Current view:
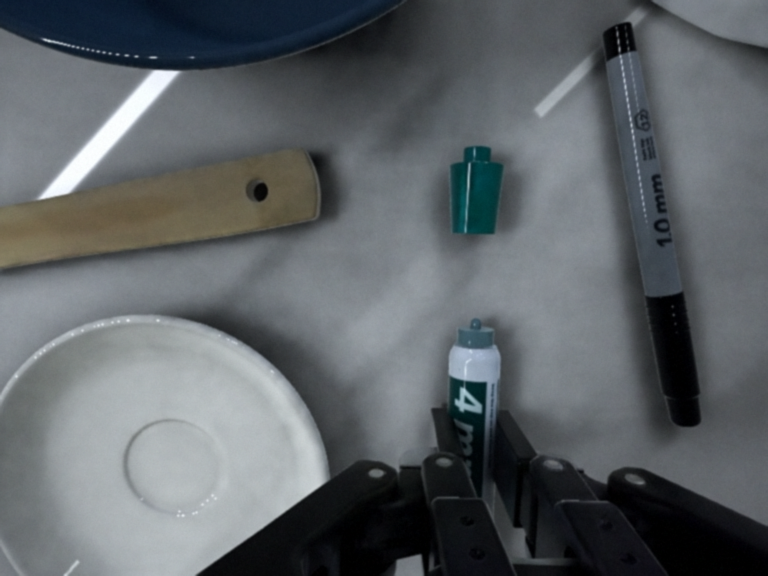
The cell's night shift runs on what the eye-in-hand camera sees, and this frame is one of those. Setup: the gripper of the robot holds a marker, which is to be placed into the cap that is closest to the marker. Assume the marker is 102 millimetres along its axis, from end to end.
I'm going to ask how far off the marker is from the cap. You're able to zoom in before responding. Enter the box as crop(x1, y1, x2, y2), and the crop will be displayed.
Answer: crop(350, 120, 650, 420)
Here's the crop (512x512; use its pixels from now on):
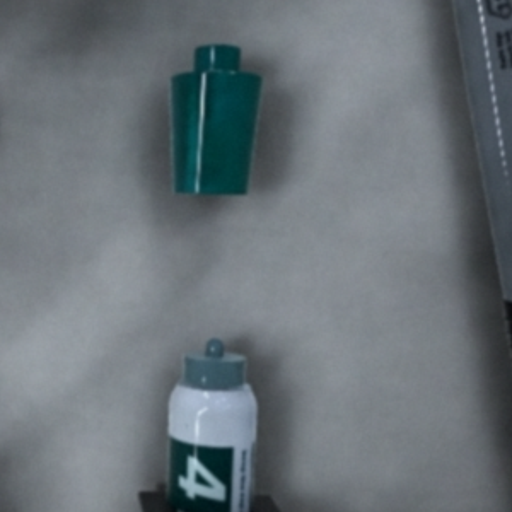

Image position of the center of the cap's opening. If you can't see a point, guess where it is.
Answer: (210, 194)

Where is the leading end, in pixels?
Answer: (215, 338)

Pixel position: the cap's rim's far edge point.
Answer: (210, 194)

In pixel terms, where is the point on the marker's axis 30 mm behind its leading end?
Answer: (209, 482)

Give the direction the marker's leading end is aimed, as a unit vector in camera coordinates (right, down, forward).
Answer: [0.02, -1.00, -0.08]

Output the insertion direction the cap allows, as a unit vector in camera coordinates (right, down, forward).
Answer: [0.03, -0.99, -0.13]

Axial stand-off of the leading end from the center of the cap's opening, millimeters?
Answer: 29 mm

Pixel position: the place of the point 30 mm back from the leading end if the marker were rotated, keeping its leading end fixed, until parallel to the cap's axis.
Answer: (207, 480)

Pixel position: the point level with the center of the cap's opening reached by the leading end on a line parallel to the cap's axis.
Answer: (222, 194)

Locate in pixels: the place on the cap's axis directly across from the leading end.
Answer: (203, 337)
